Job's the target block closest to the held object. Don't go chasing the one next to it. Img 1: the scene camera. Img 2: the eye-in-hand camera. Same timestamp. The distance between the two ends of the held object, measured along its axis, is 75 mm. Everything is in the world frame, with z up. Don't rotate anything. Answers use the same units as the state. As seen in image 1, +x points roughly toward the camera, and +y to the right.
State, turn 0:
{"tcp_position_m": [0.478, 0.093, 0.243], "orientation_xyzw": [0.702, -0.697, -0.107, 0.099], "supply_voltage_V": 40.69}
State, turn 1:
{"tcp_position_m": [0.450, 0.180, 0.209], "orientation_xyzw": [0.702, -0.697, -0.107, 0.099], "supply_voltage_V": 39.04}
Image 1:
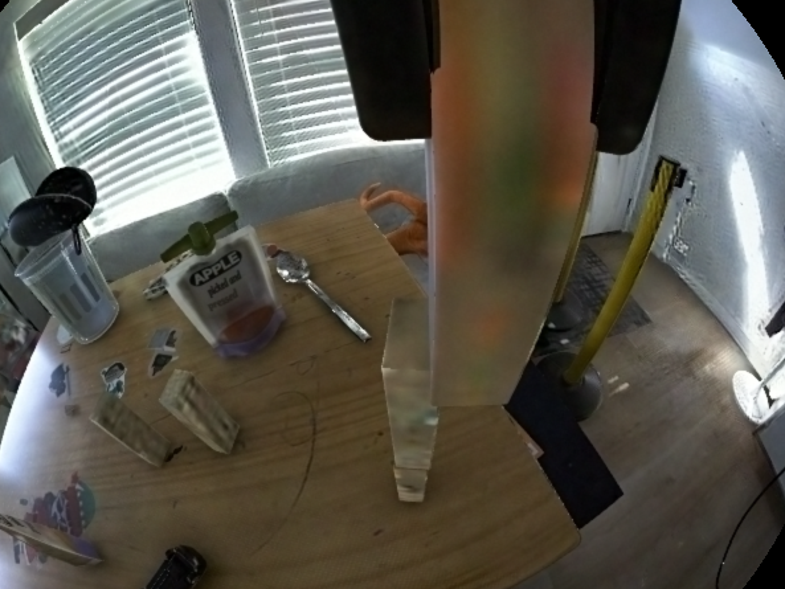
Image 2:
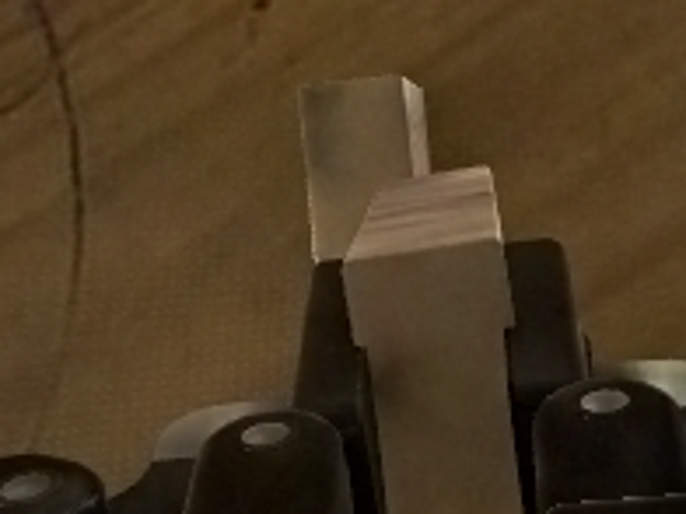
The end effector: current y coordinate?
0.180
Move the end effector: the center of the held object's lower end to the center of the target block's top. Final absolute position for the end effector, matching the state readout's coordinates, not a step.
[0.436, 0.169, 0.200]
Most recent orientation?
[0.702, -0.697, -0.107, 0.099]
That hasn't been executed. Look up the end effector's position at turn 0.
[0.478, 0.093, 0.243]
